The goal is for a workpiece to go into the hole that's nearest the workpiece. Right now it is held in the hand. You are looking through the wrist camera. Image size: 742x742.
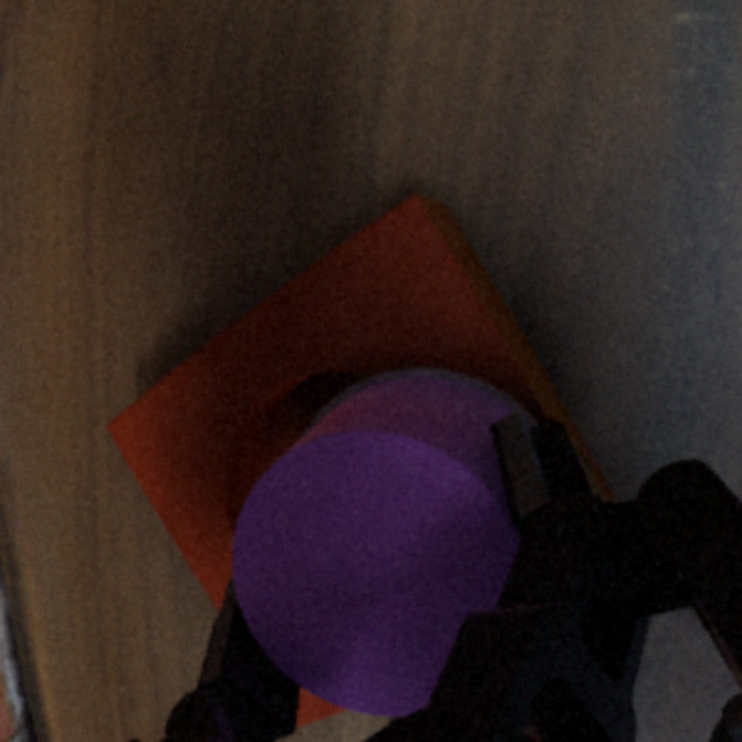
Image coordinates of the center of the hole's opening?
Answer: (345, 510)
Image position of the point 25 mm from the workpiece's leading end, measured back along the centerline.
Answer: (402, 541)
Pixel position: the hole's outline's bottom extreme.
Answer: (349, 633)
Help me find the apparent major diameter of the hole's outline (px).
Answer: 278
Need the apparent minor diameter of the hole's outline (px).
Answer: 242
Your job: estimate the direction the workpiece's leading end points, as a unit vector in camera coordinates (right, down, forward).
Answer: [0.21, -0.24, 0.95]
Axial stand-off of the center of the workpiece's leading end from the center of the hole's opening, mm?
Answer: 5.3 mm
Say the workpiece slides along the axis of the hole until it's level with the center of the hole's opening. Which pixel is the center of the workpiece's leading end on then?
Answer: (430, 506)
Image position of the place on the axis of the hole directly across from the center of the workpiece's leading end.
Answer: (338, 517)
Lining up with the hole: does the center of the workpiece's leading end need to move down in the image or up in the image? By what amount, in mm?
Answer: 3.8 mm down
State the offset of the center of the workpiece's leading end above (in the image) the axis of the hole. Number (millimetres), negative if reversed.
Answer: 3.8
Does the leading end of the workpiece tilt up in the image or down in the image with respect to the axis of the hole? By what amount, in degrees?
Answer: 4° down
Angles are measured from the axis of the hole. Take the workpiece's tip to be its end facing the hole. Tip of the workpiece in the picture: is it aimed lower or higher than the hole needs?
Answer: lower
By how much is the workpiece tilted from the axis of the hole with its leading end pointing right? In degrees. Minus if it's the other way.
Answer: -4
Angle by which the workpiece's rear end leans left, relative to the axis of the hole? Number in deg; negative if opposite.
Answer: -4
